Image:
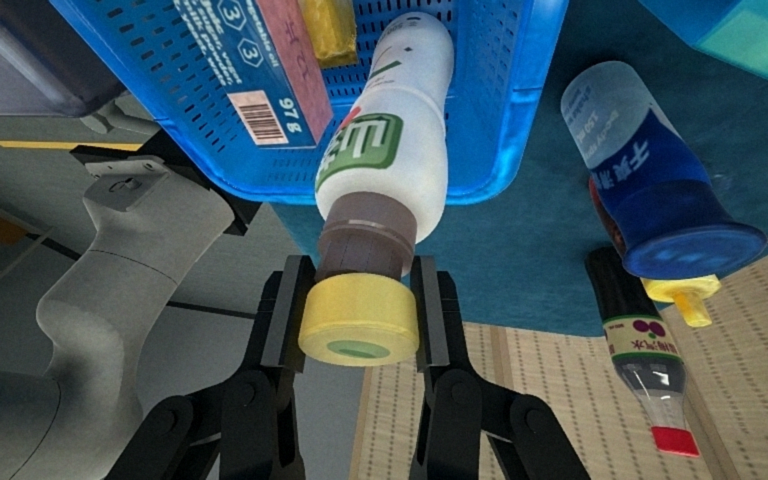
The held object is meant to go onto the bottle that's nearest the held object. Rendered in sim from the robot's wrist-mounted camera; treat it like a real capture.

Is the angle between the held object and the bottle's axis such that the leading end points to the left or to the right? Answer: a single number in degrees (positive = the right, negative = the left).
-9.0

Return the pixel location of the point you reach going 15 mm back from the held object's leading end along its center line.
[359, 341]

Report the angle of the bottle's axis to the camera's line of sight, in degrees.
67.6 degrees

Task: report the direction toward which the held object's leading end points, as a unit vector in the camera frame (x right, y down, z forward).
[-0.01, -0.76, 0.65]

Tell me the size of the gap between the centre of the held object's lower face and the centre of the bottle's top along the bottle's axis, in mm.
5.4 mm

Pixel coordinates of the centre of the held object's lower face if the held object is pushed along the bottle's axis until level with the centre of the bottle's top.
[365, 288]

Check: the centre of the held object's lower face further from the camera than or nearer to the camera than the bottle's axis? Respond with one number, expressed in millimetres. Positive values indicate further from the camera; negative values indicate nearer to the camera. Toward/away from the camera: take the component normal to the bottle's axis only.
-3.6

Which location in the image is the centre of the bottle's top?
[356, 289]

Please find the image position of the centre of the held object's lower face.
[362, 301]

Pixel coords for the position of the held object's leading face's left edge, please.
[307, 296]

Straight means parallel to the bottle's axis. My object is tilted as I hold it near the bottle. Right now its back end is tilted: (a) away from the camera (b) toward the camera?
b

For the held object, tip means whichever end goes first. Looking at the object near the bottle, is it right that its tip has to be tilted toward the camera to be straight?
Yes

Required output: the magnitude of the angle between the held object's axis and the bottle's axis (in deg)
11.9 degrees
